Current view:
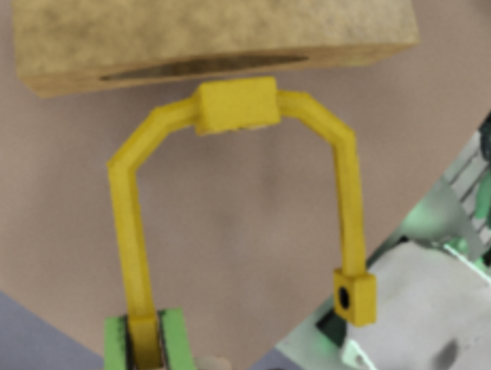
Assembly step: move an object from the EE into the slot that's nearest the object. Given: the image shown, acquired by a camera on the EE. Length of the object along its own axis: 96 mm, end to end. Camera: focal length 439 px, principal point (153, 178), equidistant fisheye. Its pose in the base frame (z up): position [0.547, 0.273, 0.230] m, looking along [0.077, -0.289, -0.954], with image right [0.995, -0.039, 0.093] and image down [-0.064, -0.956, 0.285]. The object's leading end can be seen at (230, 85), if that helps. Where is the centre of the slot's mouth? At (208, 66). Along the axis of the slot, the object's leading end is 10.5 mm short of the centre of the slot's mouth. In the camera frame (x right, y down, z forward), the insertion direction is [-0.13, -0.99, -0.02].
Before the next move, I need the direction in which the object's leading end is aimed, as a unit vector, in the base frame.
[-0.07, 0.96, -0.25]
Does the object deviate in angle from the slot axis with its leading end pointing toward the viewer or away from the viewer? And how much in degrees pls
1° toward
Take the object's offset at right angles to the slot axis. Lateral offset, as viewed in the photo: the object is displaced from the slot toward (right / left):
Right
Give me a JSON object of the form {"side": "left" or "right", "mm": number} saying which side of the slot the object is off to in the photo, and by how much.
{"side": "right", "mm": 7}
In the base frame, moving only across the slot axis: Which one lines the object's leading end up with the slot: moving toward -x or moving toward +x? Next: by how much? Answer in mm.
4 mm -x
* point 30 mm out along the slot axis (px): (219, 143)
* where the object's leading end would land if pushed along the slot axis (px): (225, 56)
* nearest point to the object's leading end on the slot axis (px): (212, 92)
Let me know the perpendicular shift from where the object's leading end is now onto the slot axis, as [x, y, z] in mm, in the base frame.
[-3.7, -4.0, -12.9]
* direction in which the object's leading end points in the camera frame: [-0.13, -0.99, -0.04]
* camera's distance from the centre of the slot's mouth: 17.2 cm
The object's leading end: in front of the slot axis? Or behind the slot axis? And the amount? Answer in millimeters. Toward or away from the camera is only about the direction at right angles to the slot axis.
Can't tell exactly from this view: probably between 21 mm in front and 4 mm in front. I'd look again from closer, or from another side.
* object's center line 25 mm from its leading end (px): (239, 154)
